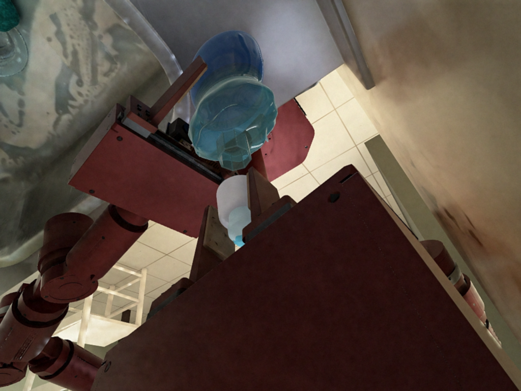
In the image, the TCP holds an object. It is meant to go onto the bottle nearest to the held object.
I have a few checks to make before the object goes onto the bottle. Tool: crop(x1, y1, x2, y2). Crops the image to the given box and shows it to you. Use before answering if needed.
crop(170, 150, 300, 280)
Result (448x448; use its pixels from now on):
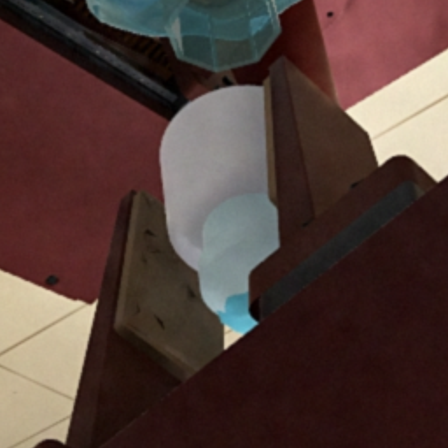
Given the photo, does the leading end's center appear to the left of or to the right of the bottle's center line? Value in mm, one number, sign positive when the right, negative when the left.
-0.4
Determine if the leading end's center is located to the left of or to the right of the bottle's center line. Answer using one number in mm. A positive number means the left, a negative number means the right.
0.4
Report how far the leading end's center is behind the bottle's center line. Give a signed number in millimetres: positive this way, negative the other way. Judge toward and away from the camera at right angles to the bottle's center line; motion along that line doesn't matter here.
-0.4
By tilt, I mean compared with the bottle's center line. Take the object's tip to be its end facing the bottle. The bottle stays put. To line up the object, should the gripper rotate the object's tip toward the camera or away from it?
Rotate the tip 9° toward the camera.
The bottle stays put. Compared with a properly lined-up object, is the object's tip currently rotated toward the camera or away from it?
The tip is rotated 9° away from the camera.
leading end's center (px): (240, 151)
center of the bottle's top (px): (223, 28)
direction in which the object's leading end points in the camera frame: [-0.17, -0.62, 0.77]
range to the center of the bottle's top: 22.7 cm
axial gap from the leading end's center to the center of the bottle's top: 36.8 mm
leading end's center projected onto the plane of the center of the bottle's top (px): (221, 27)
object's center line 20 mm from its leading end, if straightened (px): (252, 232)
